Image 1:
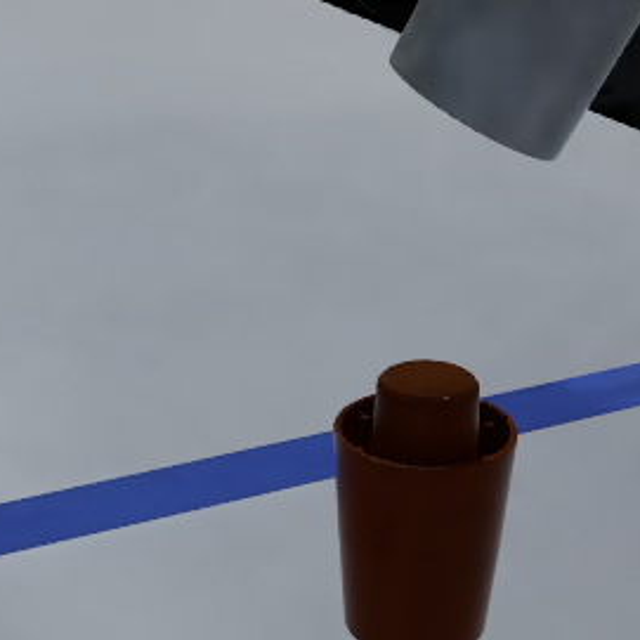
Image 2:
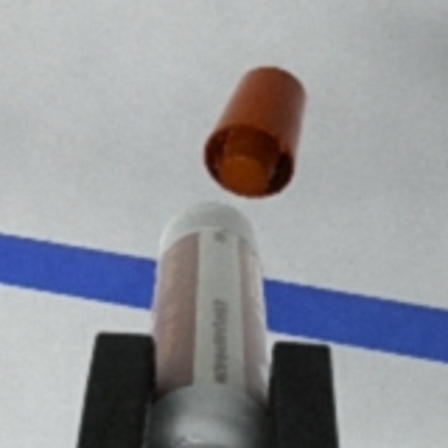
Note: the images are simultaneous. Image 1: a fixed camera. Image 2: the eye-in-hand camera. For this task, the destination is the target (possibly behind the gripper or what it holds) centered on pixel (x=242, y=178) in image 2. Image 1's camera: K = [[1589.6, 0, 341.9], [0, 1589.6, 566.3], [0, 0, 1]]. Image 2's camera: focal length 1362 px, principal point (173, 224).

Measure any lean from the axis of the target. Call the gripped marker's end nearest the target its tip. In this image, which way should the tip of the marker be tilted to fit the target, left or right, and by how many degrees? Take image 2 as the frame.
Right, 6 degrees
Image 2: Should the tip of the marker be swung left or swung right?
It should be swung right.
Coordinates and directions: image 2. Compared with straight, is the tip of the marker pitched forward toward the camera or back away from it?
The tip is pitched back away from the camera.
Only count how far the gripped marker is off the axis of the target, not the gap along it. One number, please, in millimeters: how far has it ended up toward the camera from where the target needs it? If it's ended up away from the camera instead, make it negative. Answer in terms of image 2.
+3 mm
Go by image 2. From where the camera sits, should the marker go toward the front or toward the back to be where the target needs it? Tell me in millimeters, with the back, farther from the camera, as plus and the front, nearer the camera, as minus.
+3 mm
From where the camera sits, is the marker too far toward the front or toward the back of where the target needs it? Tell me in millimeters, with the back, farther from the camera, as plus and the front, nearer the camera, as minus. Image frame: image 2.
-3 mm
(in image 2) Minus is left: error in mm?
-1 mm
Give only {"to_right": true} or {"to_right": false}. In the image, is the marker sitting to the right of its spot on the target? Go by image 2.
{"to_right": false}
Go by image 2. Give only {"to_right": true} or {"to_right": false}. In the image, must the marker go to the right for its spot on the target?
{"to_right": true}
